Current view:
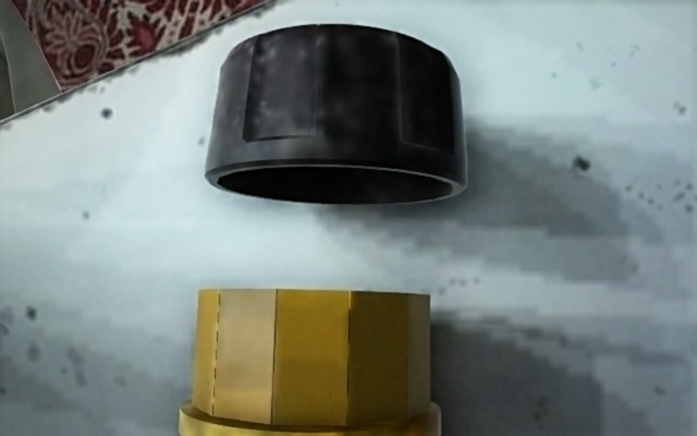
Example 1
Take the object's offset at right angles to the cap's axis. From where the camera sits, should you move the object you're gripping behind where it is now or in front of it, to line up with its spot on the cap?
In front
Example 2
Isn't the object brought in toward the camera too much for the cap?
No
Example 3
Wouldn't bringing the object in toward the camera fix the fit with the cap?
Yes
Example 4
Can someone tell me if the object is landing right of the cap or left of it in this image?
It's landing left of it.
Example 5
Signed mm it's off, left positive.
3.5 mm
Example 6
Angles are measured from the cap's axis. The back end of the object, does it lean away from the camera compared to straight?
No
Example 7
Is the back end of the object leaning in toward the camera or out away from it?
toward
